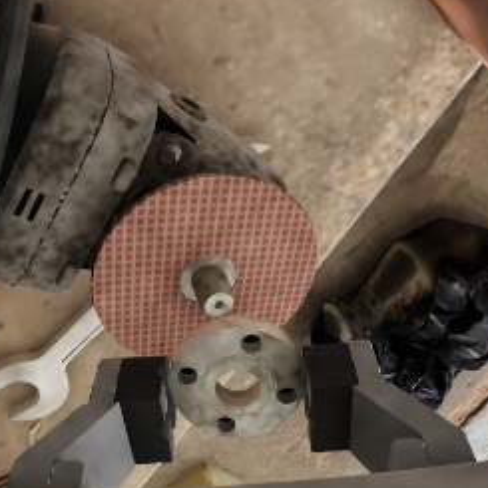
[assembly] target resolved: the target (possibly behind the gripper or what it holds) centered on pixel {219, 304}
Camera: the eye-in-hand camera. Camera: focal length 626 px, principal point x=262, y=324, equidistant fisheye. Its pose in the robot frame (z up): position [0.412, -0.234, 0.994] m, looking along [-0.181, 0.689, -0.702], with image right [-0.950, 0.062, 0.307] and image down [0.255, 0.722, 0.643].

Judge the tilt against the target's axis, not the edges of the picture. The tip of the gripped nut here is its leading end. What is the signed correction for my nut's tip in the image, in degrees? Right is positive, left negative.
-12°

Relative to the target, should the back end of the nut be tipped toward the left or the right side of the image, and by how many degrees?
Toward the right side, 12 degrees

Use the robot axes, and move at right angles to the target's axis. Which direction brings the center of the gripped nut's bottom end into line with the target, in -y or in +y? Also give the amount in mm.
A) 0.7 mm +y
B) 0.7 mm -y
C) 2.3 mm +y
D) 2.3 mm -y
C

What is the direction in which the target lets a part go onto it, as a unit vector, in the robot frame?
[0.00, 0.00, -1.00]

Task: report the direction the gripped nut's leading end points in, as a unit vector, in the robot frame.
[-0.24, 0.22, -0.94]

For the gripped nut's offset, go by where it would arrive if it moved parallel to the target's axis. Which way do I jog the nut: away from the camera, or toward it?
away

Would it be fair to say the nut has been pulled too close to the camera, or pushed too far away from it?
pulled

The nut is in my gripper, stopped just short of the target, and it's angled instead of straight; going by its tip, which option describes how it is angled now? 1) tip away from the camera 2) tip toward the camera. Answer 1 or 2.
1

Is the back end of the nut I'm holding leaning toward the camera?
Yes.

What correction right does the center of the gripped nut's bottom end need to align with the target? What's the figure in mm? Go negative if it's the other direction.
2.1

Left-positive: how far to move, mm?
-2.1 mm
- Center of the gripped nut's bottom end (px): x=237, y=373
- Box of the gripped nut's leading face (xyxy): [171, 315, 303, 424]
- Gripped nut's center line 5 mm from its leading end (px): x=237, y=386
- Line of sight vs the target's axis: 42°
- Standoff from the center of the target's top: 26.6 mm
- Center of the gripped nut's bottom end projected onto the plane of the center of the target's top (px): x=208, y=300
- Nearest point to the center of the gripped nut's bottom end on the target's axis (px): x=249, y=377
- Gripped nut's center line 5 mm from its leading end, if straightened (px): x=243, y=389
